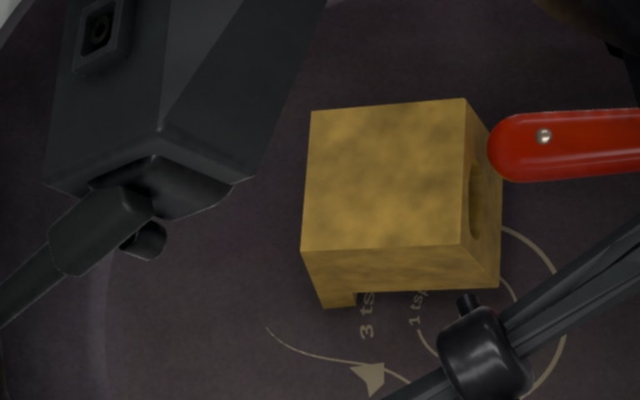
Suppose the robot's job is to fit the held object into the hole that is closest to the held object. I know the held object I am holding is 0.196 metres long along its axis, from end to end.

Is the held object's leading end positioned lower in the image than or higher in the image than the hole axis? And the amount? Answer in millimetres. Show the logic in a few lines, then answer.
Leading end at (487, 150), hole at (475, 199)
Gap along the axis ≈ 2.7 mm
Pushed straight in, it lands at (477, 151)
Its miss has a component of 47.3 px up in the image
Scale that way ≈ 3.6 px/mm
Offset = 47.3 / 3.6 = 13.1 mm
Answer: higher, 13.1 mm
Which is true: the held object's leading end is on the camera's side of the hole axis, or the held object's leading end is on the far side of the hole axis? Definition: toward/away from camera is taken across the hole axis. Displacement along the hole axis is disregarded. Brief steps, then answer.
Leading end at (487, 150), hole at (475, 199)
Gap along the axis ≈ 2.7 mm
Pushed straight in, it lands at (477, 151)
Its miss has a component of 5.4 px away from the camera
Scale that way ≈ 0.96 px/mm
Offset = 5.4 / 0.96 = 5.6 mm
Answer: far side
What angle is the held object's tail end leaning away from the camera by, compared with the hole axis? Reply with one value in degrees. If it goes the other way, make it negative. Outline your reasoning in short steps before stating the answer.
Leading end at (487, 150)
30 mm back along its center line: (595, 142)
If it were straight, that would be at (594, 143)
The difference has a component of 0.8 px away from the camera
At about 0.69 px/mm, that's 0.8 / 0.69 = 1.2 mm
Its tail end leans asin(1.2 / 30) = 2° that way, so its leading end points towards the camera
Answer: +2
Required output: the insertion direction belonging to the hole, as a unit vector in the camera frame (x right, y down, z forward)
[-0.93, 0.06, 0.37]
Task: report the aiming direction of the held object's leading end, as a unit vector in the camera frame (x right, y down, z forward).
[-0.94, 0.06, 0.34]
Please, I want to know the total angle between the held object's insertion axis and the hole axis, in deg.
2°
